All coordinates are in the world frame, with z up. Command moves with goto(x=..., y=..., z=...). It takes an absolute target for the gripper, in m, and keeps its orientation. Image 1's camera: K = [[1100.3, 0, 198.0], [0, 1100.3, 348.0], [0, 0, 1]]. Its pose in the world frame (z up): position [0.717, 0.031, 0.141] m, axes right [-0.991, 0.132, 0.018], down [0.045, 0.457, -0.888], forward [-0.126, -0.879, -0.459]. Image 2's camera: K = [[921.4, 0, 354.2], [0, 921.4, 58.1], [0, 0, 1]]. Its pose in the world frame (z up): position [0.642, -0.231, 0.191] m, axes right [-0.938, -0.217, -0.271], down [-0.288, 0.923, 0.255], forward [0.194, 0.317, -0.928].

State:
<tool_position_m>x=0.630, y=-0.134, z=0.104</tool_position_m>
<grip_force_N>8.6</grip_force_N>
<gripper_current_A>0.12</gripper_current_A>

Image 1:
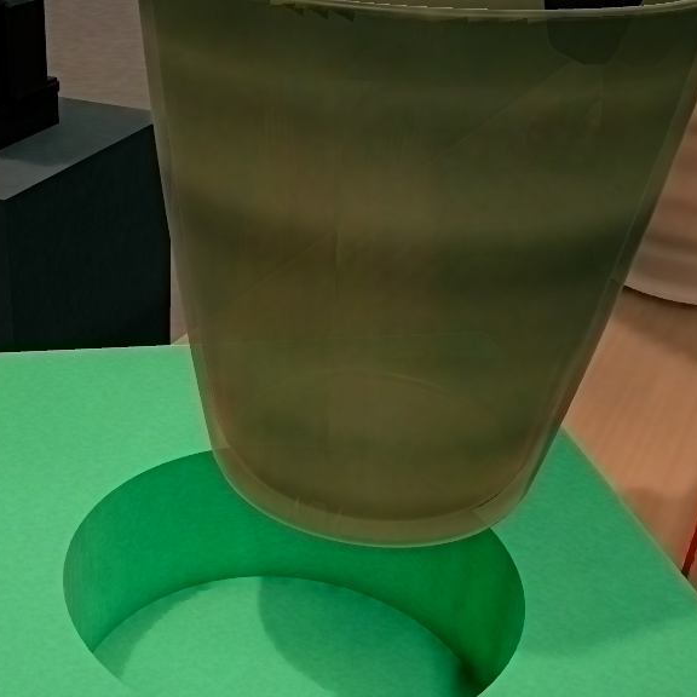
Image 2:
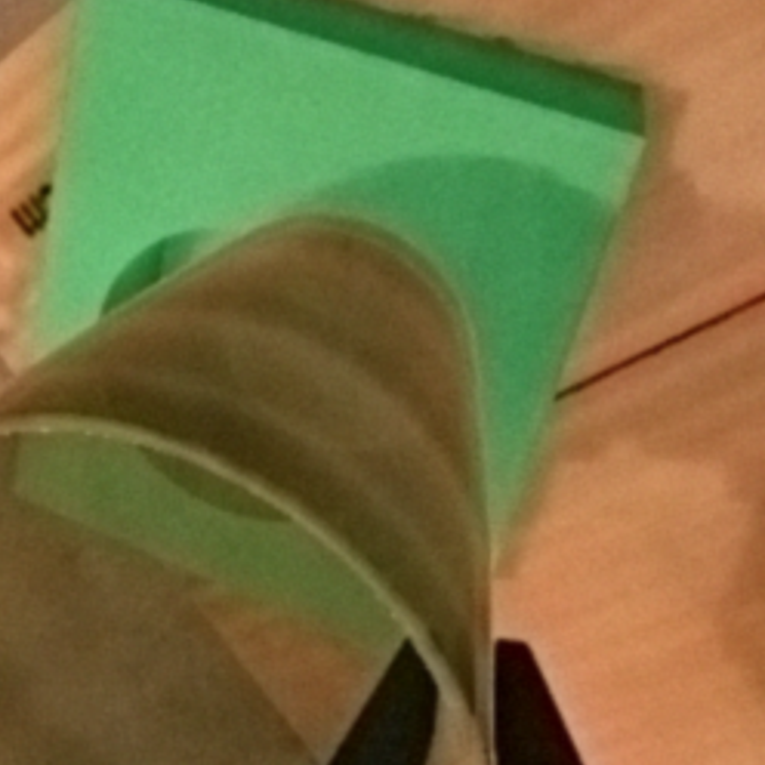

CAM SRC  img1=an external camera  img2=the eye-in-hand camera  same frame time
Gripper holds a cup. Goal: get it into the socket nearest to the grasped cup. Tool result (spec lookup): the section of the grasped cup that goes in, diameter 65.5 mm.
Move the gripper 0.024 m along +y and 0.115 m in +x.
goto(x=0.745, y=-0.110, z=0.104)
